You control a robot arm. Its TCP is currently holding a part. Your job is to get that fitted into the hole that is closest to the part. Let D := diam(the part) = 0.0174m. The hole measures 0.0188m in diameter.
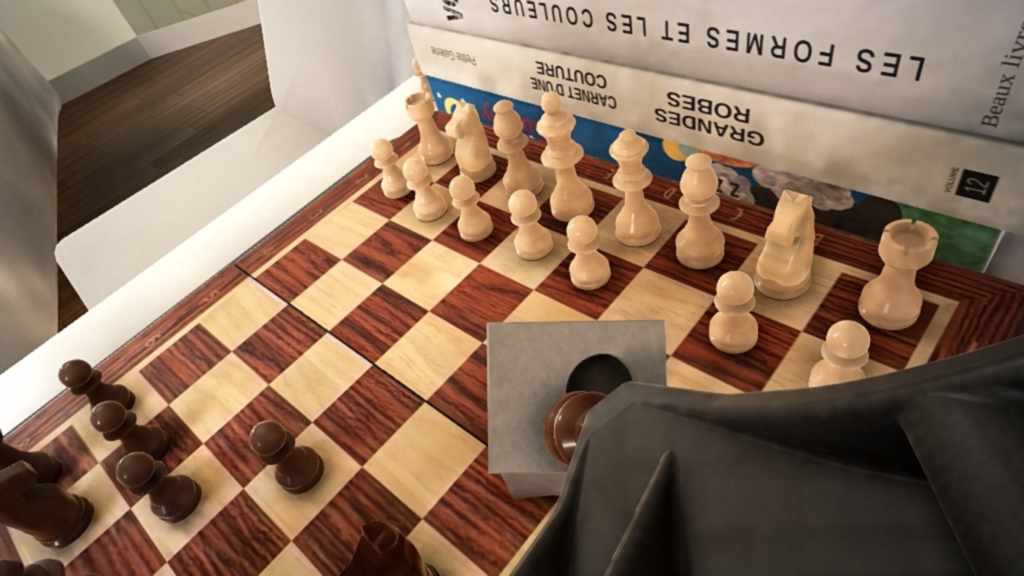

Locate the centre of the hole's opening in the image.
(605, 392)

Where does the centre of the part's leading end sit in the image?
(578, 429)

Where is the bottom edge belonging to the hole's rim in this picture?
(605, 432)

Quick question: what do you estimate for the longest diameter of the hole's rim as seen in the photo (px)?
79 px

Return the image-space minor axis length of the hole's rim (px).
78 px

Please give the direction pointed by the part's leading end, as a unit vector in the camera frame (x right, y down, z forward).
[-0.33, 0.12, 0.93]

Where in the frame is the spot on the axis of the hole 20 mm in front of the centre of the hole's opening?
(617, 401)

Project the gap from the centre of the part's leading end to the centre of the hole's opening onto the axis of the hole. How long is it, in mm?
Hard to tell from nearly end-on: roughly 0 to 11 mm. A look from the side would help.

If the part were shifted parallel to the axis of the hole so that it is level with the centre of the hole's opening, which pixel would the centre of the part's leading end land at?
(576, 425)

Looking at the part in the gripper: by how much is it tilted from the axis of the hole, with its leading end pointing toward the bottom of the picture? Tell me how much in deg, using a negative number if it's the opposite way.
3

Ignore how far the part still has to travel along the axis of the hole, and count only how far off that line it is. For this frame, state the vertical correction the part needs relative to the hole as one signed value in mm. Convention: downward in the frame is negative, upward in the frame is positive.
+7.7 mm
